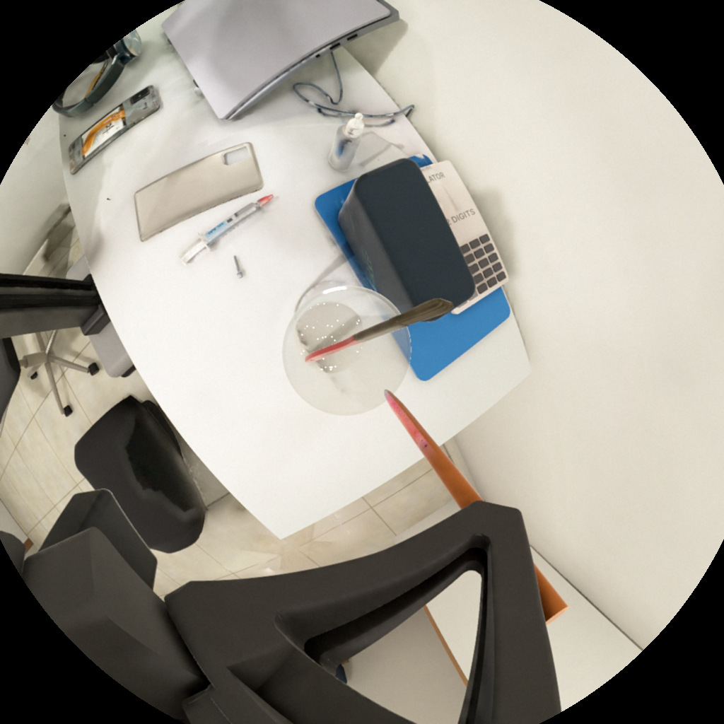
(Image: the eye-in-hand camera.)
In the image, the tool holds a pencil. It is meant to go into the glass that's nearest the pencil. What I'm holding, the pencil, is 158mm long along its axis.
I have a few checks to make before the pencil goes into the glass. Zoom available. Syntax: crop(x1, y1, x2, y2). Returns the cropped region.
crop(230, 200, 530, 500)
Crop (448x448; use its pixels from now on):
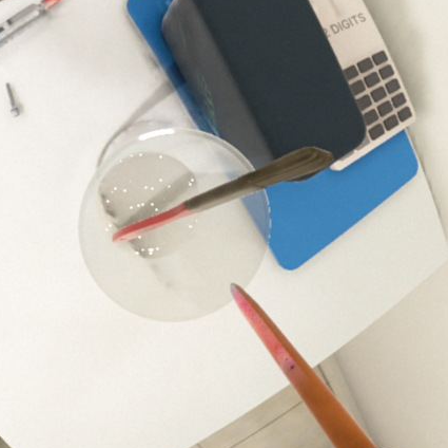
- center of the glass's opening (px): (178, 228)
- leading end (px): (232, 284)
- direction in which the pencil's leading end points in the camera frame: [-0.17, -0.23, 0.96]
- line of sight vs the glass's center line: 14 degrees
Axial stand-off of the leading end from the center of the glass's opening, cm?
Can't tell exactly from nearly end-on: roughly 0 to 1.4 cm. A look from the side would help.
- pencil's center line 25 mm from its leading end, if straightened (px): (252, 302)
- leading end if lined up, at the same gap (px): (178, 228)
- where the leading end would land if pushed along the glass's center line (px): (232, 284)
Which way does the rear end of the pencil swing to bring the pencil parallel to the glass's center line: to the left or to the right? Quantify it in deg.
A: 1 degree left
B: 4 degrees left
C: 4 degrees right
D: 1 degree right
C
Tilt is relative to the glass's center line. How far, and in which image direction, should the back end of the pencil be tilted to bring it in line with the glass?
4° to the right
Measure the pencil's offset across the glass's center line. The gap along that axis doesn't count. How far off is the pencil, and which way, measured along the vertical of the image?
26 mm toward the bottom
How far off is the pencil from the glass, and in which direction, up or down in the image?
26 mm down
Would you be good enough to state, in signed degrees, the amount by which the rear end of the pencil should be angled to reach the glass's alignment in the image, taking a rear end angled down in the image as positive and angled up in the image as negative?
-3°
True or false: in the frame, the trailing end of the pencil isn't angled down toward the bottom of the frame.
False
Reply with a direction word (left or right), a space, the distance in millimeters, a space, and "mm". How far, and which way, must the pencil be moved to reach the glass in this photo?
left 24 mm
